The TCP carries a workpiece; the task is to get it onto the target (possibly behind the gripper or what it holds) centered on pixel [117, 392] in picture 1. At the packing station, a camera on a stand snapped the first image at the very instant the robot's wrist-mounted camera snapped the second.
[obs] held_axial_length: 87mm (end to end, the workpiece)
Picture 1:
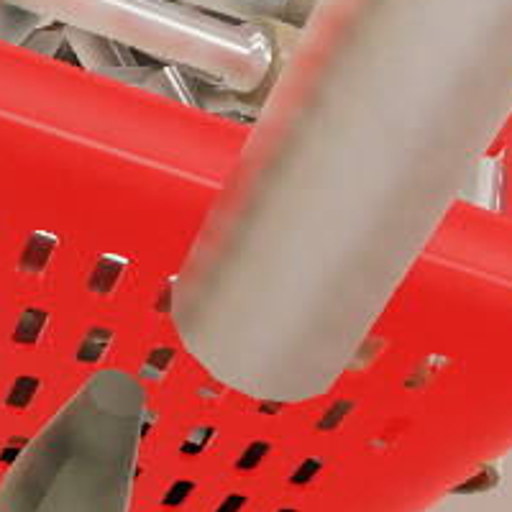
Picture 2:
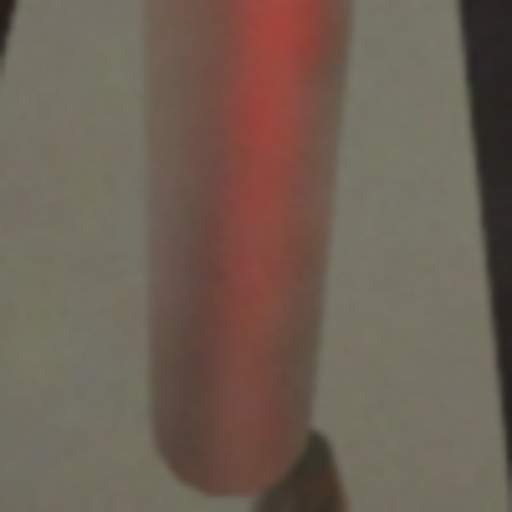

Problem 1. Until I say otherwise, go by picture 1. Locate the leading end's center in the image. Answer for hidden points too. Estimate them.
[259, 326]

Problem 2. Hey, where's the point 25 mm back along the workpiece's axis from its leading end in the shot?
[426, 39]

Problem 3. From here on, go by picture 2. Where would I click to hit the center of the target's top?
[306, 453]

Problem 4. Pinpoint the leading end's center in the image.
[231, 414]

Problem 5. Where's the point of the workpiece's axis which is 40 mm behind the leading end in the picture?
[244, 93]

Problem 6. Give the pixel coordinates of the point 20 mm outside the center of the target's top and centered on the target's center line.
[321, 320]

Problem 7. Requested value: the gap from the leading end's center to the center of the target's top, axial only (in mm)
10 mm

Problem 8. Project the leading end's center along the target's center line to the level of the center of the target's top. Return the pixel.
[228, 477]

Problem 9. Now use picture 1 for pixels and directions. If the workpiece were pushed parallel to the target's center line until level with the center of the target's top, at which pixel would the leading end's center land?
[208, 415]

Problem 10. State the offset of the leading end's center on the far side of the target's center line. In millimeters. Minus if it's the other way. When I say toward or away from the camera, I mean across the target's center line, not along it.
2

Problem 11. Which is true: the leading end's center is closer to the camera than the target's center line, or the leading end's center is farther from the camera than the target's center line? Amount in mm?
farther, 2 mm

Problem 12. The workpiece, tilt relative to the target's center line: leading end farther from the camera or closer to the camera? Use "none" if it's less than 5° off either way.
none
